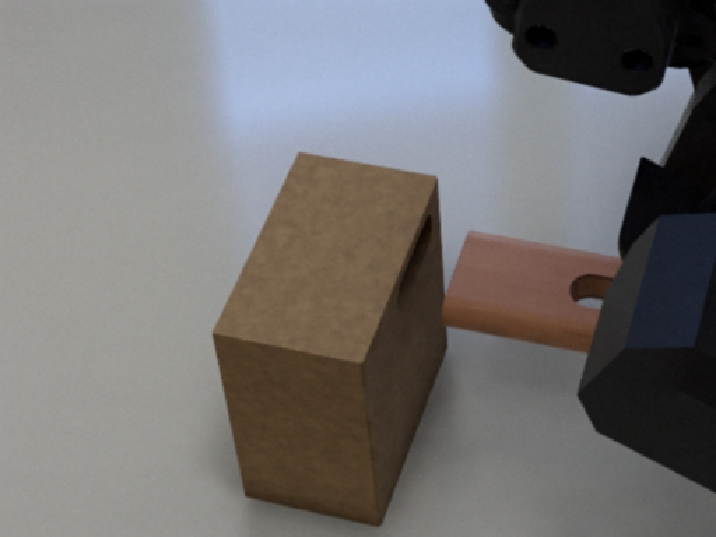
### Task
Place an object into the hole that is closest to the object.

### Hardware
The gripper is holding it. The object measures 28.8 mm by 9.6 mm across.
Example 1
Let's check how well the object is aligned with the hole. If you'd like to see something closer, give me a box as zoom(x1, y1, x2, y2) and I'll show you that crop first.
zoom(320, 100, 640, 420)
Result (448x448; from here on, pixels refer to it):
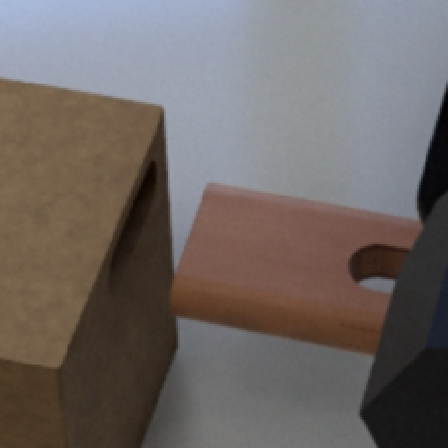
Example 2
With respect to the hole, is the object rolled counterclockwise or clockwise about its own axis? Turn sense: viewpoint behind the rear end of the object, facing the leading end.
counterclockwise
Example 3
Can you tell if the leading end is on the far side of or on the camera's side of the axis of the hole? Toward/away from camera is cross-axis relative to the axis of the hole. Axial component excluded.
far side
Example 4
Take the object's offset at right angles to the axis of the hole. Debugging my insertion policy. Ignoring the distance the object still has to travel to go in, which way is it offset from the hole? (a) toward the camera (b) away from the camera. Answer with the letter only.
b
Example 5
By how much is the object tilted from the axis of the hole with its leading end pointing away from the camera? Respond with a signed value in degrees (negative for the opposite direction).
-1
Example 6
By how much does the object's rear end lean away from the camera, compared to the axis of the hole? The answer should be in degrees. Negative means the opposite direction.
+1
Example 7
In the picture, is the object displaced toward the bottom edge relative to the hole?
Yes
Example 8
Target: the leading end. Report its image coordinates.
(190, 248)
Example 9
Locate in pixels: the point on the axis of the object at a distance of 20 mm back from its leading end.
(298, 268)
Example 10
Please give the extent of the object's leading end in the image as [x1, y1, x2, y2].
[169, 182, 211, 315]
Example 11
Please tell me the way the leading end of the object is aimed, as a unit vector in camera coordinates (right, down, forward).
[-0.95, -0.18, 0.25]
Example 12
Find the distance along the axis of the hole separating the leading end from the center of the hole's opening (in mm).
9.9
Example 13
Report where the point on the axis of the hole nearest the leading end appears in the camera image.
(185, 238)
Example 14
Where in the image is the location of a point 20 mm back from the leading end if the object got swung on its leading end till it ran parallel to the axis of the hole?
(298, 268)
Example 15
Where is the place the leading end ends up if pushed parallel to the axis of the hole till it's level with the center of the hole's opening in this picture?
(138, 238)
